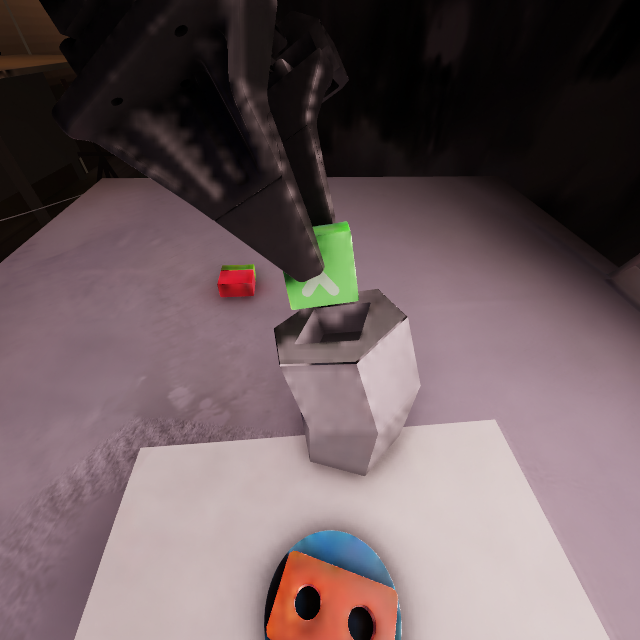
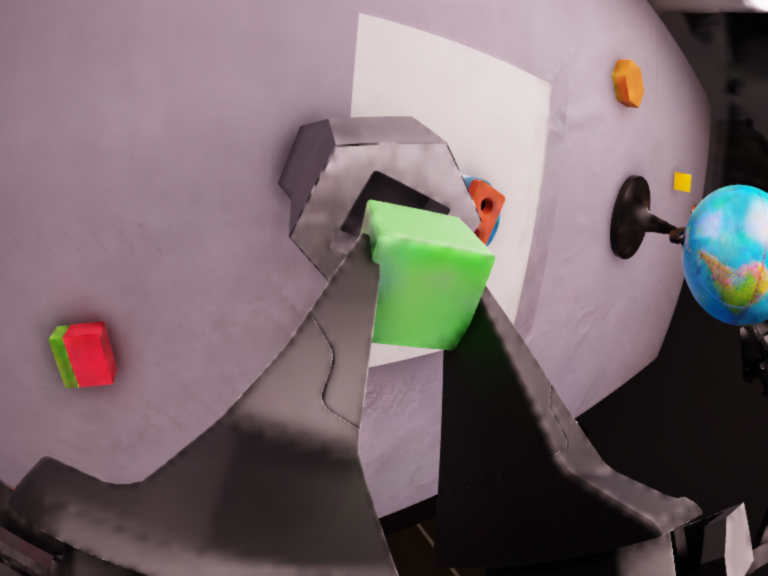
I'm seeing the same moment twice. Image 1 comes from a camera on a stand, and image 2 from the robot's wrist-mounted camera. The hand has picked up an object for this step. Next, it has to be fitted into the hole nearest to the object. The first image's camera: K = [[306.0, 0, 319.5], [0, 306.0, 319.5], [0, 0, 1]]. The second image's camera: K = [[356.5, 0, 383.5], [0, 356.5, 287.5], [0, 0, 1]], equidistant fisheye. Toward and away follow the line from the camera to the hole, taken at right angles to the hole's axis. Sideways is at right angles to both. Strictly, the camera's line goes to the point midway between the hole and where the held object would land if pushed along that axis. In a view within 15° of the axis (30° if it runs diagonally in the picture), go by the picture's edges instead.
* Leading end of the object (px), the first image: [325, 294]
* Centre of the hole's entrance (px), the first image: [334, 322]
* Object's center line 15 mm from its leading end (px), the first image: [320, 260]
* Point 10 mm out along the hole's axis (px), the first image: [327, 303]
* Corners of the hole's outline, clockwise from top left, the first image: [314, 308], [371, 302], [359, 340], [294, 344]
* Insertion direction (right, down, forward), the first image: [0.29, 0.82, 0.48]
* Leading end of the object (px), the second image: [403, 251]
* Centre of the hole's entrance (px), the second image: [390, 227]
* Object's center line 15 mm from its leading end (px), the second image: [413, 275]
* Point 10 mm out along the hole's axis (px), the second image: [397, 243]
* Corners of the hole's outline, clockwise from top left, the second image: [374, 169], [451, 209], [404, 276], [328, 247]
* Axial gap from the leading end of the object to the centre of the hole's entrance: 14.9 mm
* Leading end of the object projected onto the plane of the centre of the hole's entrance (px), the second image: [392, 227]
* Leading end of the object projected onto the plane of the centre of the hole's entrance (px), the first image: [334, 322]

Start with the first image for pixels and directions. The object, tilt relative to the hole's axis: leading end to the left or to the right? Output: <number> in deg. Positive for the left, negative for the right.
+8

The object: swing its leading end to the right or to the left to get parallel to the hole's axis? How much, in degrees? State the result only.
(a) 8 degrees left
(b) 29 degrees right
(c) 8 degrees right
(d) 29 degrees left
c

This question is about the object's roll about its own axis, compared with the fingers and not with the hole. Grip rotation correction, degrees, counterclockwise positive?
-13°

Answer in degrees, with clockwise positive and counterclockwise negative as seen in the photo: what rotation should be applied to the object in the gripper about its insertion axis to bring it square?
+13°

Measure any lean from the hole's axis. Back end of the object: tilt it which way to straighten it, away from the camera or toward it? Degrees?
Toward the camera, 5°

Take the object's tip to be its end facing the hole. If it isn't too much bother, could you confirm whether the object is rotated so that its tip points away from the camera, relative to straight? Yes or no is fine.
No

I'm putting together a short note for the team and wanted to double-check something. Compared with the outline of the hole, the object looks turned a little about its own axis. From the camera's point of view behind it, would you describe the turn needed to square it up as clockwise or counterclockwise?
Clockwise

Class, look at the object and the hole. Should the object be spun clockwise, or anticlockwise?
clockwise

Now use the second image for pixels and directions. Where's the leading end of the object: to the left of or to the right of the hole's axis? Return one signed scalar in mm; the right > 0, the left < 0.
+0.6
